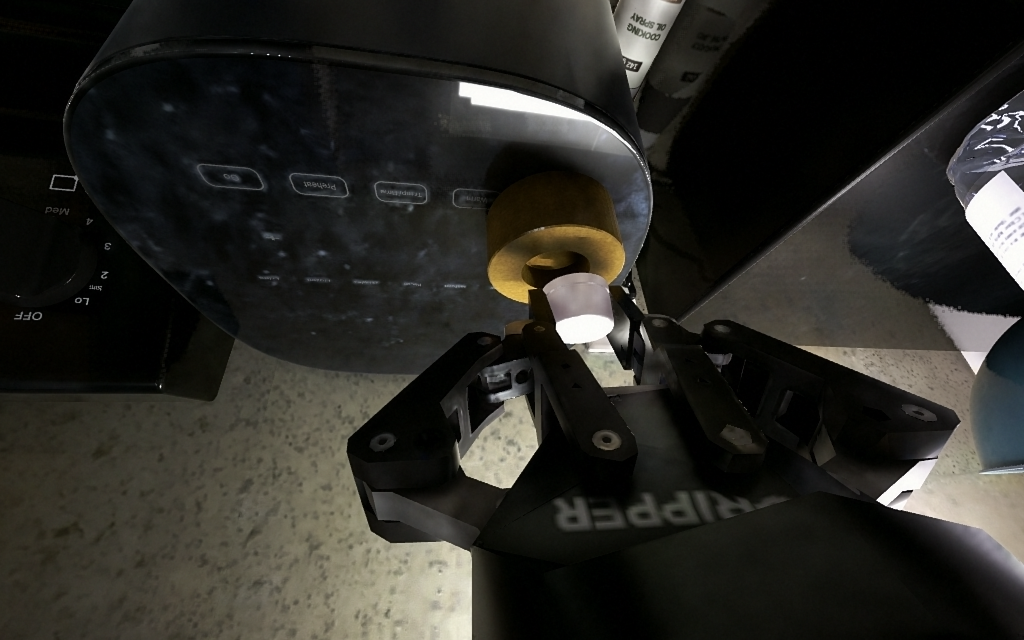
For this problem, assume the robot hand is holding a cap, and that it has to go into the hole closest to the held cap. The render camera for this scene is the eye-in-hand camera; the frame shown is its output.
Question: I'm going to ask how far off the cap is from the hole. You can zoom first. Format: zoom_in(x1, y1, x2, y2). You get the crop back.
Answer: zoom_in(500, 180, 690, 370)
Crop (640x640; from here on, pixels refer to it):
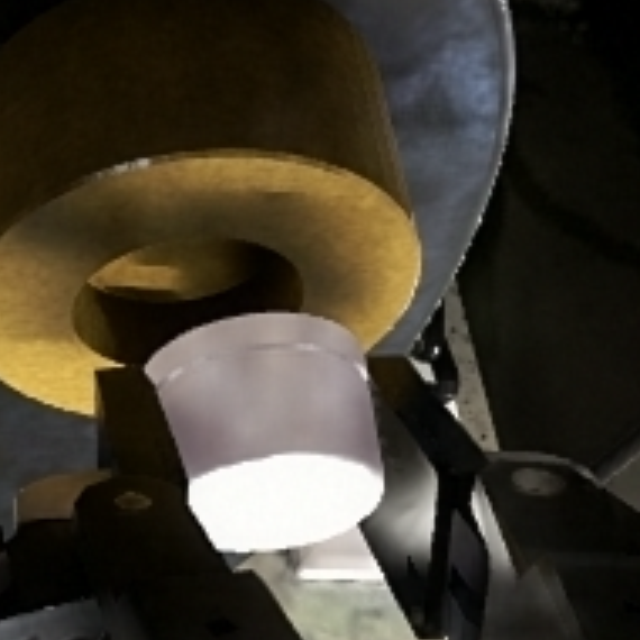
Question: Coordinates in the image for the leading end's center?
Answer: [251, 372]
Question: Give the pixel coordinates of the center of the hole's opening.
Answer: [187, 309]
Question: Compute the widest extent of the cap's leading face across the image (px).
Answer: 225
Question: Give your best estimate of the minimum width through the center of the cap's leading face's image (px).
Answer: 108
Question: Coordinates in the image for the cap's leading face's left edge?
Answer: [141, 388]
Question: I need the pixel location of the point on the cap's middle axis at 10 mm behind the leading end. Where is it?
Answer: [260, 439]
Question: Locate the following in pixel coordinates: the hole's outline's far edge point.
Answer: [197, 368]
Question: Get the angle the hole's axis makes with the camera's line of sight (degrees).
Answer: 56
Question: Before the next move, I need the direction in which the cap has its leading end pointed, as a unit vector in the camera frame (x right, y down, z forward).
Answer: [-0.05, -0.90, 0.44]
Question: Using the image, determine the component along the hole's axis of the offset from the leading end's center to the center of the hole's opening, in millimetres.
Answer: 9.5
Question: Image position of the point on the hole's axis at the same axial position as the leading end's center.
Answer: [195, 369]
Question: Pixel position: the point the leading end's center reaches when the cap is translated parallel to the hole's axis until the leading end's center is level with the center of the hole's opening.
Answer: [241, 312]
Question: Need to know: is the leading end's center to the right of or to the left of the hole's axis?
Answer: right
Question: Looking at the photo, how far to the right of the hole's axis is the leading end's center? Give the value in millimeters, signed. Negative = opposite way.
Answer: 7.1
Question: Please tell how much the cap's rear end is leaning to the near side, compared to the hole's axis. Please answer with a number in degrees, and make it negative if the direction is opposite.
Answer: -1
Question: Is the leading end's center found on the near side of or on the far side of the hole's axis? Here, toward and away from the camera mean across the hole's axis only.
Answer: far side
